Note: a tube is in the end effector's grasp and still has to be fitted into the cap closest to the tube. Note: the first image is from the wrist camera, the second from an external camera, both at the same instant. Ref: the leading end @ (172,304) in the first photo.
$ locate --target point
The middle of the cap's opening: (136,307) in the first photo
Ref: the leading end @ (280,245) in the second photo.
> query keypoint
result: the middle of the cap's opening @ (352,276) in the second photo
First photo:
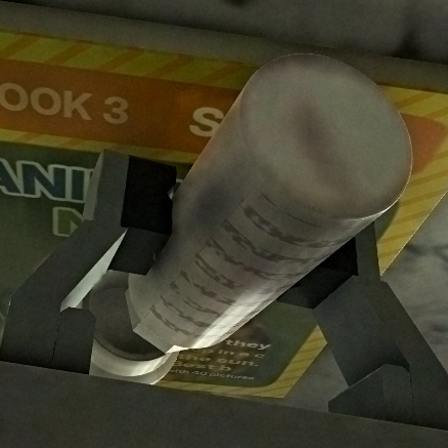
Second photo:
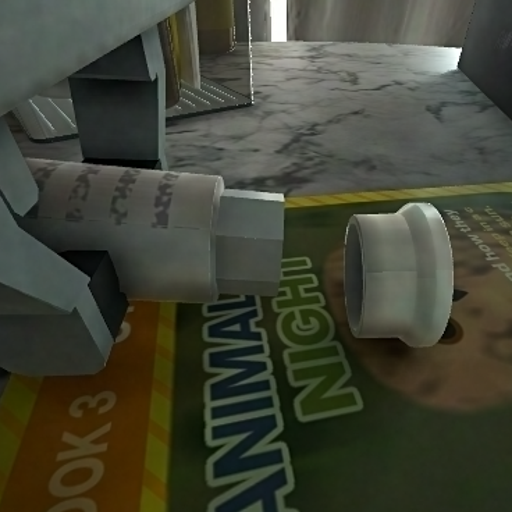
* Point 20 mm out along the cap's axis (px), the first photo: (158,273)
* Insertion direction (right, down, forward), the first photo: [-0.34, 0.58, 0.74]
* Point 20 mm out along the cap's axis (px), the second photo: (267,278)
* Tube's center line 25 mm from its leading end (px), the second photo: (168,237)
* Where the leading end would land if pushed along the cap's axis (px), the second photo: (351,244)
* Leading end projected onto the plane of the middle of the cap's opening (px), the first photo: (153,331)
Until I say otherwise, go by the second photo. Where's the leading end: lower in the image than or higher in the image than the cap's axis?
Higher
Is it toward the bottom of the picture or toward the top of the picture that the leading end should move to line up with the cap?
Down
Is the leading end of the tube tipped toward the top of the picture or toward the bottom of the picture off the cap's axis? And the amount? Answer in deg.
5 degrees down
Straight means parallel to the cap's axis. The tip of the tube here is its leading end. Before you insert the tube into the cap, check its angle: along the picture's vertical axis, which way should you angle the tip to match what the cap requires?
Up
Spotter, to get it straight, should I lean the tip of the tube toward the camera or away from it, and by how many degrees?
Toward the camera, 5°
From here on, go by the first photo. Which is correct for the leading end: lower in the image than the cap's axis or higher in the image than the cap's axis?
Lower
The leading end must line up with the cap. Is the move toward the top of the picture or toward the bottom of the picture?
Up
